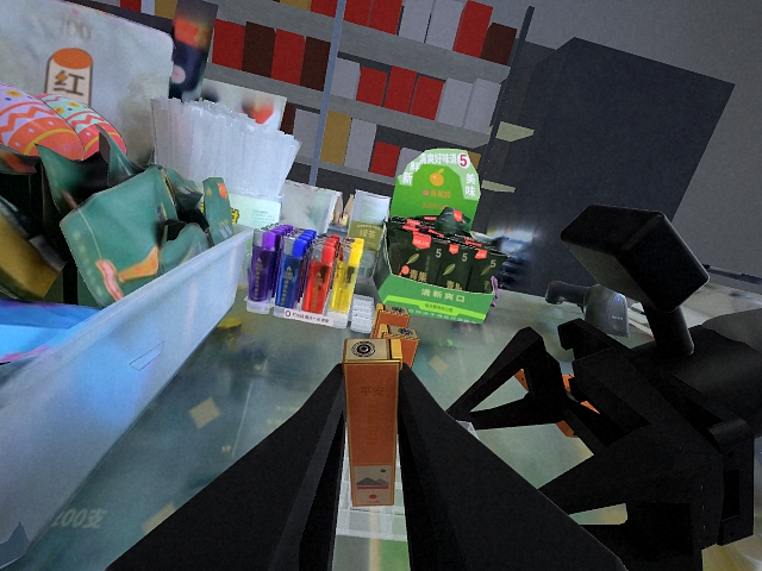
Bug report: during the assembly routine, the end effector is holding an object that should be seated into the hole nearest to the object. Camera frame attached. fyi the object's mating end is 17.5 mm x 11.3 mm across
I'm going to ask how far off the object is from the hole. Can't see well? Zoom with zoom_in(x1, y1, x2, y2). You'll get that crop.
zoom_in(260, 340, 480, 560)
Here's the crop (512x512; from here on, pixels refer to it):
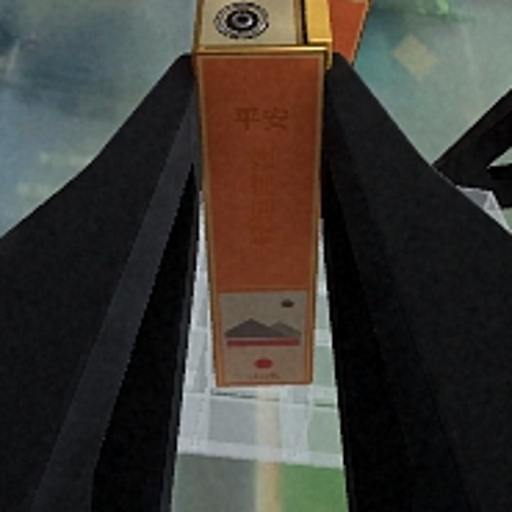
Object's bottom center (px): [263, 355]
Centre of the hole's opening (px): [259, 366]
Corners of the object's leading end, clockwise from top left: [217, 325], [309, 323], [312, 386], [215, 389]
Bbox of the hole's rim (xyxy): [210, 331, 309, 404]
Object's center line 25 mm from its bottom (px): [262, 274]
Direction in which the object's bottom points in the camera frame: [-0.01, 0.86, 0.51]
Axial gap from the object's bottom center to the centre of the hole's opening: 5.2 mm
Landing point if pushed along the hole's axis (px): [257, 376]
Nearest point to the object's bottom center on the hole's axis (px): [265, 345]
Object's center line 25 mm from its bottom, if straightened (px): [294, 246]
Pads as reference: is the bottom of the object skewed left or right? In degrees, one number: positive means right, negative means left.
0
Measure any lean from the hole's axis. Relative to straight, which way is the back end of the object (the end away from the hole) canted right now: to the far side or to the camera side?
Camera side
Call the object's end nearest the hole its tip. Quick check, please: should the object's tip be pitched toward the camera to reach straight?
Yes
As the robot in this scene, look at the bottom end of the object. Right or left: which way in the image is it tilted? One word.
right
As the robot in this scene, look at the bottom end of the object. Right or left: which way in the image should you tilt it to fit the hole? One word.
left
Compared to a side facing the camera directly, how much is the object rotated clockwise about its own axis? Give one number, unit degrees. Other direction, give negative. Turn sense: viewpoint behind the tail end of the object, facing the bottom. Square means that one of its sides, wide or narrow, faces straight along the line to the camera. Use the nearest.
0
